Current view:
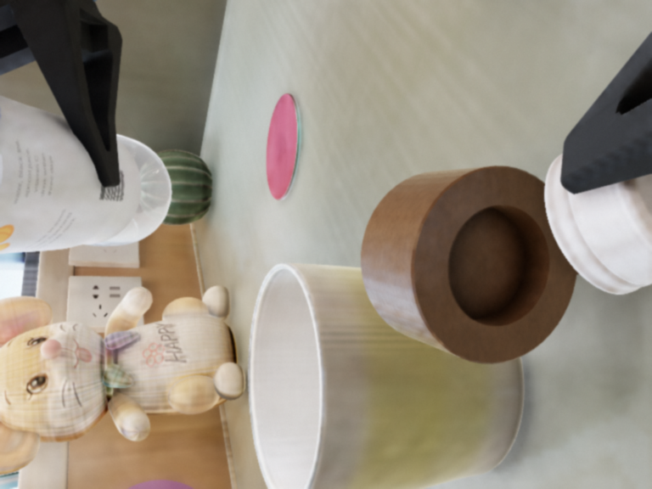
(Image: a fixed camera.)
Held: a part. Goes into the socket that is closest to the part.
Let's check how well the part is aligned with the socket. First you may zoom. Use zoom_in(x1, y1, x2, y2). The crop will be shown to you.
zoom_in(322, 20, 652, 350)
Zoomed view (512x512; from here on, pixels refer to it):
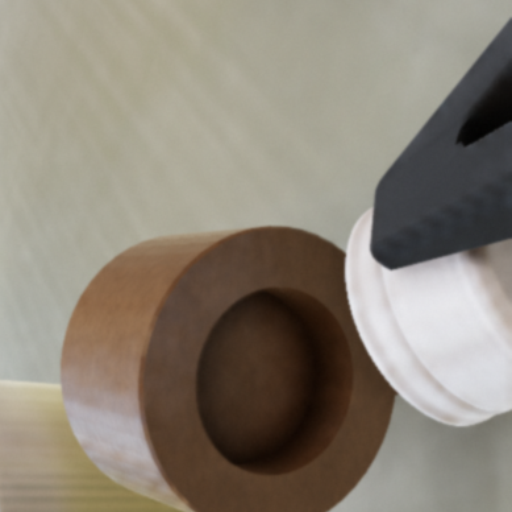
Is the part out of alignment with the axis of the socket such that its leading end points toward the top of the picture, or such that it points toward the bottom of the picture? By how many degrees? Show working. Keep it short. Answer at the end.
Leading end at (427, 312)
10 mm back along its center line: (494, 284)
If it were straight, that would be at (488, 314)
The difference has a component of 30.8 px toward the top of the picture
At about 8.08 px/mm, that's 30.8 / 8.08 = 3.8 mm
Its tail end leans asin(3.8 / 10) = 22° that way, so its leading end points toward the bottom of the picture
Answer: Down, 22°
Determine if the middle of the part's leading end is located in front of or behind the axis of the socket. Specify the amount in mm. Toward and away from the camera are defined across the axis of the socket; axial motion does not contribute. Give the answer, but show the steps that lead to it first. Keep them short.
Leading end at (427, 312), socket at (276, 381)
Gap along the axis ≈ 37.2 mm
Pushed straight in, it lands at (260, 306)
Its miss has a component of 24.2 px toward the viewer
Scale that way ≈ 4.93 px/mm
Offset = 24.2 / 4.93 = 4.9 mm
Answer: In front, 4.9 mm
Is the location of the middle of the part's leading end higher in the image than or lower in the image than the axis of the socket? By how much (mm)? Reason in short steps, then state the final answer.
Leading end at (427, 312), socket at (276, 381)
Gap along the axis ≈ 37.2 mm
Pushed straight in, it lands at (260, 306)
Its miss has a component of 73.7 px toward the top of the picture
Scale that way ≈ 5.92 px/mm
Offset = 73.7 / 5.92 = 12.4 mm
Answer: Higher, 12.4 mm
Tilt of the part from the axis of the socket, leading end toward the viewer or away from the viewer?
Toward
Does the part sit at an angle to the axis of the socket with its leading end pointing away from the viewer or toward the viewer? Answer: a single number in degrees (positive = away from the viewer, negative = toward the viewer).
-9
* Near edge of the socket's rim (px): (195, 375)
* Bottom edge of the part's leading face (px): (456, 426)
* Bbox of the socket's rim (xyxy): [196, 287, 352, 475]
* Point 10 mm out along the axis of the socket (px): (315, 387)
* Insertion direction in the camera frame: [-0.36, -0.06, 0.93]
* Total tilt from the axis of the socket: 24°
